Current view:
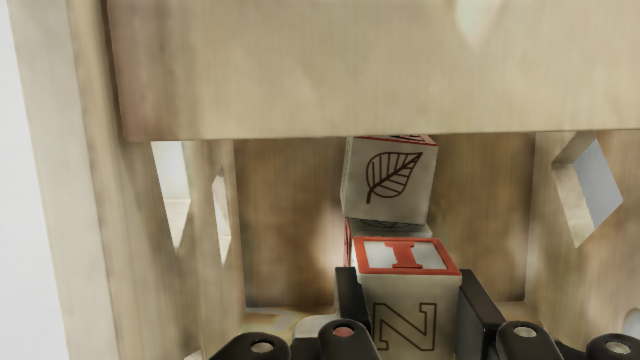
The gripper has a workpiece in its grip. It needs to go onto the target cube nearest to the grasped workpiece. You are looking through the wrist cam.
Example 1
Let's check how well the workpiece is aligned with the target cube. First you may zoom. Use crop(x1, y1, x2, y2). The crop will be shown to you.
crop(320, 190, 490, 360)
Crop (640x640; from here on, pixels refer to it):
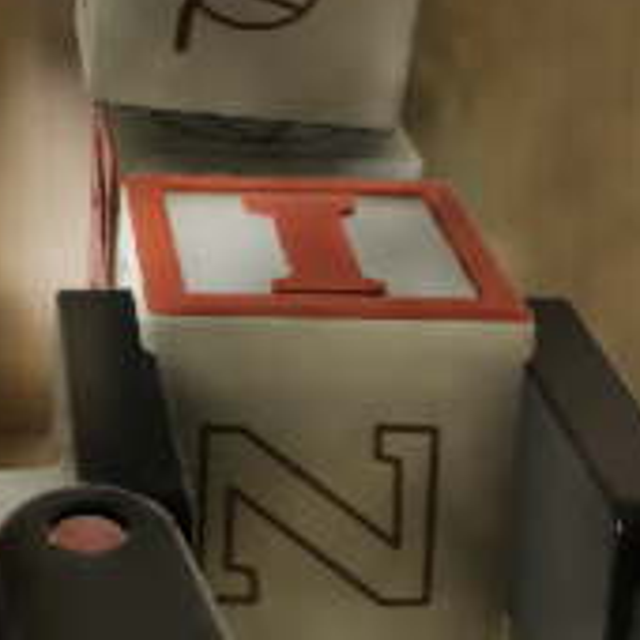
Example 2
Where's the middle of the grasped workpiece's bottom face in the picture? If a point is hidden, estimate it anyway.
(276, 334)
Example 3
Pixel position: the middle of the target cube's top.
(262, 303)
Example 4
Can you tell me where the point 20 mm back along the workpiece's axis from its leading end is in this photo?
(310, 439)
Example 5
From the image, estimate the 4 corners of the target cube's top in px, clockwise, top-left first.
(110, 155), (430, 161), (407, 446), (100, 440)
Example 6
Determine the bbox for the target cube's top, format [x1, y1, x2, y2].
[100, 155, 430, 446]
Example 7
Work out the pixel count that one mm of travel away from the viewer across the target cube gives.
9.4
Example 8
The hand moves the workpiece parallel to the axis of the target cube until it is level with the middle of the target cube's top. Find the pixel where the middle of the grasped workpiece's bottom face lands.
(256, 270)
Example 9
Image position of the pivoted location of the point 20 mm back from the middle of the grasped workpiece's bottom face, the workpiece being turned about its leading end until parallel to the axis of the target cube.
(309, 440)
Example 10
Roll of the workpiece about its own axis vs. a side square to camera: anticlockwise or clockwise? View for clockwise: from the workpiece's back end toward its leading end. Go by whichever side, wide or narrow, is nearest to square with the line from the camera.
clockwise
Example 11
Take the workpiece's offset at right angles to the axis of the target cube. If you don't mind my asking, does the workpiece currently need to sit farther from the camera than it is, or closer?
farther
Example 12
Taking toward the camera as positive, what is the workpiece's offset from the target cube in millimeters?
3.5 mm
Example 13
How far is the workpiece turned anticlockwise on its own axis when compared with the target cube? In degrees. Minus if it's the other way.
-0.3
